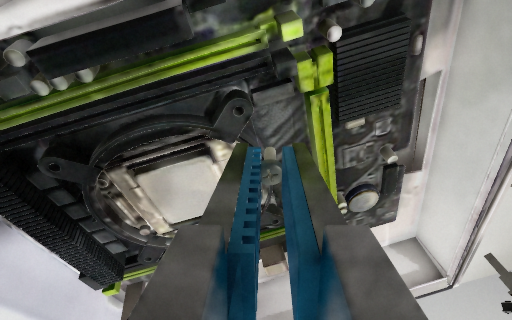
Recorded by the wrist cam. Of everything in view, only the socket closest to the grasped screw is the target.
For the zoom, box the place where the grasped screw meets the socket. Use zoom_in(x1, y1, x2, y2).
zoom_in(210, 90, 320, 200)
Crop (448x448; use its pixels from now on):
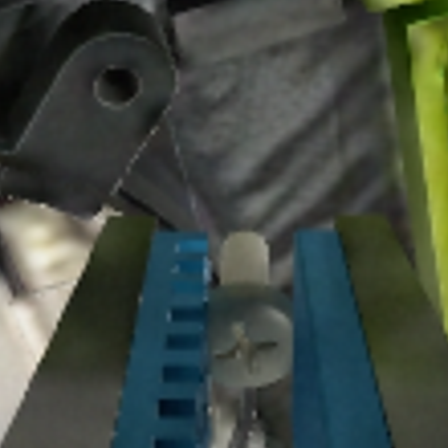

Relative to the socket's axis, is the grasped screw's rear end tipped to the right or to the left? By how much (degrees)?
Left, 9°

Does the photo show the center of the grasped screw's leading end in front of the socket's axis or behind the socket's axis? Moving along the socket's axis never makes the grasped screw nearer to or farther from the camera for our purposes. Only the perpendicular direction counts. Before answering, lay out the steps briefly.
Leading end at (244, 248), socket at (117, 86)
Gap along the axis ≈ 24.2 mm
Pushed straight in, it lands at (194, 99)
Its miss has a component of 33.2 px away from the viewer
Scale that way ≈ 8.62 px/mm
Offset = 33.2 / 8.62 = 3.9 mm
So: Behind

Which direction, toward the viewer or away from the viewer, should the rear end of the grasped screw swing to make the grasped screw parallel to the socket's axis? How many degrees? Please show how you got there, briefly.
Leading end at (244, 248)
10 mm back along its center line: (245, 311)
If it were straight, that would be at (271, 328)
The difference has a component of 19.6 px toward the viewer
At about 9.18 px/mm, that's 19.6 / 9.18 = 2.1 mm
Its rear end leans asin(2.1 / 10) = 12° that way, so its leading end points away from the viewer
So: Away, 12°
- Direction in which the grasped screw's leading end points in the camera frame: [0.04, -0.51, 0.86]
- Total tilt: 16°
